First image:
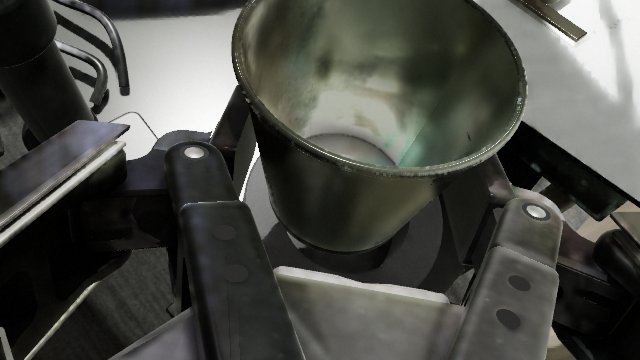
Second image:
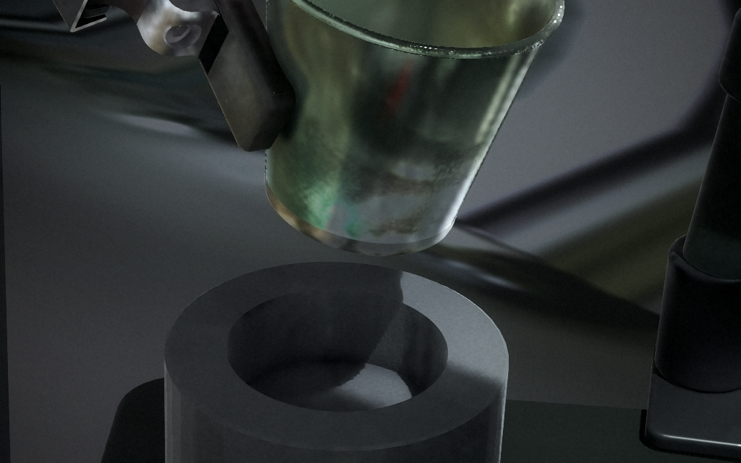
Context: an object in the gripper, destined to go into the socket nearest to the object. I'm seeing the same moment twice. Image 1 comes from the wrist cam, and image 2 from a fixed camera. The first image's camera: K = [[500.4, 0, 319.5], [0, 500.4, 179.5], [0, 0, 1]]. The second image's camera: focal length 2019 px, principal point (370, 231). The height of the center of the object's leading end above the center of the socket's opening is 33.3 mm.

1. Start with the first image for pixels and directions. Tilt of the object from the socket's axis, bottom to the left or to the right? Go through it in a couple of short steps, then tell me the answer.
Bottom at (338, 193)
50 mm back along its center line: (369, 90)
If it were straight, that would be at (385, 119)
The difference has a component of 13.4 px to the left
At about 3.83 px/mm, that's 13.4 / 3.83 = 3.5 mm
Its tail end leans asin(3.5 / 50) = 4° that way, so its bottom points to the right
Answer: Right
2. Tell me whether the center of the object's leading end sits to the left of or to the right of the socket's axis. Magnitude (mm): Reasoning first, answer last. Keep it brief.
Bottom at (338, 193), socket at (346, 207)
Gap along the axis ≈ 33.3 mm
Pushed straight in, it lands at (318, 224)
Its miss has a component of 28.8 px to the left
Scale that way ≈ 2.42 px/mm
Offset = 28.8 / 2.42 = 11.9 mm
Answer: 11.9 mm left
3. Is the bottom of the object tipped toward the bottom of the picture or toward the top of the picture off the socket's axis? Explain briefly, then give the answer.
Bottom at (338, 193)
50 mm back along its center line: (369, 90)
If it were straight, that would be at (385, 119)
The difference has a component of 28.8 px toward the top of the picture
At about 3.4 px/mm, that's 28.8 / 3.4 = 8.5 mm
Its tail end leans asin(8.5 / 50) = 10° that way, so its bottom points toward the bottom of the picture
Answer: Down
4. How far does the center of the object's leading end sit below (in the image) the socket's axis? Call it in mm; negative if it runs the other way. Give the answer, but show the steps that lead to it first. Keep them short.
Bottom at (338, 193), socket at (346, 207)
Gap along the axis ≈ 33.3 mm
Pushed straight in, it lands at (318, 224)
Its miss has a component of 18.6 px toward the bottom of the picture
Scale that way ≈ 2.34 px/mm
Offset = 18.6 / 2.34 = 7.9 mm
Answer: +7.9
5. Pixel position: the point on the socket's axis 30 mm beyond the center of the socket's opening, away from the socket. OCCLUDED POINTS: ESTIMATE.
(368, 178)
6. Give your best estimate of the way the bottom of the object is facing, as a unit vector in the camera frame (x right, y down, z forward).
[-0.13, 0.55, 0.83]
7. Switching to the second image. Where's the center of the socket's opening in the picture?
(337, 347)
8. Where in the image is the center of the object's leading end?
(358, 201)
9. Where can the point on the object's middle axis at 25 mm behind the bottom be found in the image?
(379, 114)
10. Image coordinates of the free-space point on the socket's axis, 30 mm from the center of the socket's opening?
(341, 241)
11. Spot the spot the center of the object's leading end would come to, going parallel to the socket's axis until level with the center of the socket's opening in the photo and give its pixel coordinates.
(353, 318)
